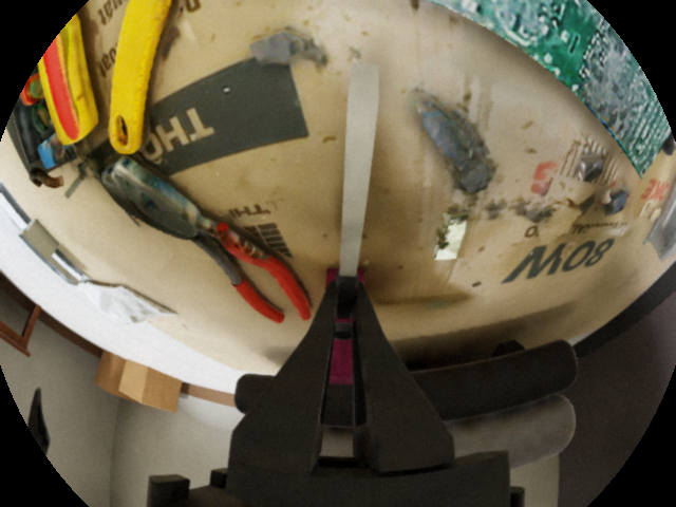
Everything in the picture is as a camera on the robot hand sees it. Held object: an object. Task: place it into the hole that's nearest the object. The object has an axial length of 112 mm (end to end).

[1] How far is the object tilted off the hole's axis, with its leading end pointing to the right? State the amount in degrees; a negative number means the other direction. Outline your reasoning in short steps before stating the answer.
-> Leading end at [343, 314]
50 mm back along its center line: [349, 255]
If it were straight, that would be at [347, 255]
The difference has a component of 1.9 px to the right
At about 2.81 px/mm, that's 1.9 / 2.81 = 0.7 mm
Its back end leans asin(0.7 / 50) = 1° that way, so its leading end points to the left
So: -1
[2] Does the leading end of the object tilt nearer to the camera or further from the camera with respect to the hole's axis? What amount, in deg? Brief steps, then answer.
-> If it were straight, the object would be seen about 25° from end-on
It's seen about 25° from end-on
Its back end leans 25 - 25 = 0°
So: 0 deg
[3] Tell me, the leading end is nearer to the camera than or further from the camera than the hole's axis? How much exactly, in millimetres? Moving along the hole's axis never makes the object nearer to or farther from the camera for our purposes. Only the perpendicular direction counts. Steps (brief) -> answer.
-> Leading end at [343, 314], hole at [342, 331]
Gap along the axis ≈ 19.0 mm
Pushed straight in, it lands at [342, 327]
Its miss has a component of 3.3 px further from the camera
Scale that way ≈ 1.55 px/mm
Offset = 3.3 / 1.55 = 2.1 mm
So: further, 2.1 mm
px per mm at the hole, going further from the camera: 1.6
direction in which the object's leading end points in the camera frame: [-0.02, 0.63, 0.78]
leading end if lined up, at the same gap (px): [342, 318]
